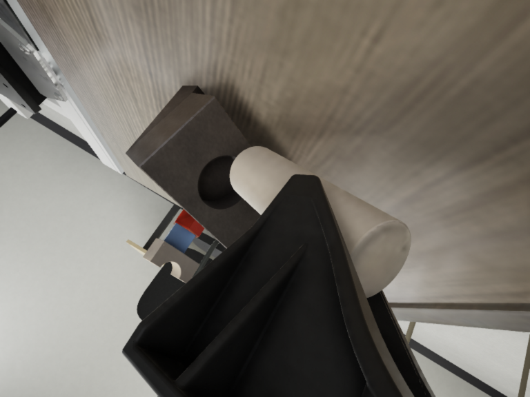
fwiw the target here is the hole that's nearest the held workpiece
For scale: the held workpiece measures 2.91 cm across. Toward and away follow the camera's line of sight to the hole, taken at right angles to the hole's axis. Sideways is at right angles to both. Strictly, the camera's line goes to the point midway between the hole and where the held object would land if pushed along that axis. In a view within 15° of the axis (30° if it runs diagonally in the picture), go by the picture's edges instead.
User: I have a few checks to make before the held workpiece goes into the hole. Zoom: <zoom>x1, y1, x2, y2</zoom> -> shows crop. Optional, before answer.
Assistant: <zoom>120, 10, 450, 340</zoom>
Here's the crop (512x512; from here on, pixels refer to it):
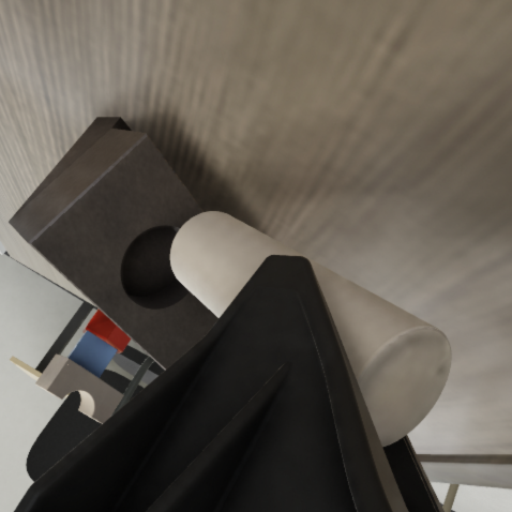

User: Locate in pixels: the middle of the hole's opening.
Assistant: [161, 268]

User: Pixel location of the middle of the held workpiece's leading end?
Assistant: [208, 251]

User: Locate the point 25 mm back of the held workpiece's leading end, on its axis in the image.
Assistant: [244, 277]

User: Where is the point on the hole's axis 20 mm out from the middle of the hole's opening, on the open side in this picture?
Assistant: [186, 284]

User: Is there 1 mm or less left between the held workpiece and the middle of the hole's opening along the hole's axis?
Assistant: no

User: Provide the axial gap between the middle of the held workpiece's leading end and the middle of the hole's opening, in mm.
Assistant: 19.7

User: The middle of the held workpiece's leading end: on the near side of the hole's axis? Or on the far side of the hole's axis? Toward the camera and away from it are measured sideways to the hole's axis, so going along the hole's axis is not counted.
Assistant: far side

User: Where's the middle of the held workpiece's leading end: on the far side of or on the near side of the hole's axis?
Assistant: far side

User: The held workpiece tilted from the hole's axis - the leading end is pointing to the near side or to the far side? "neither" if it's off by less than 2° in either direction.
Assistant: neither

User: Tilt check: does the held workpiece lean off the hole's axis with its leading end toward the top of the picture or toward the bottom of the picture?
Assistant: up

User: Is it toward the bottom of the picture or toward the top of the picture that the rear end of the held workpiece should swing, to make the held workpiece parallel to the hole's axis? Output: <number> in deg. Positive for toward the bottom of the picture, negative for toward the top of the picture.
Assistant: -5
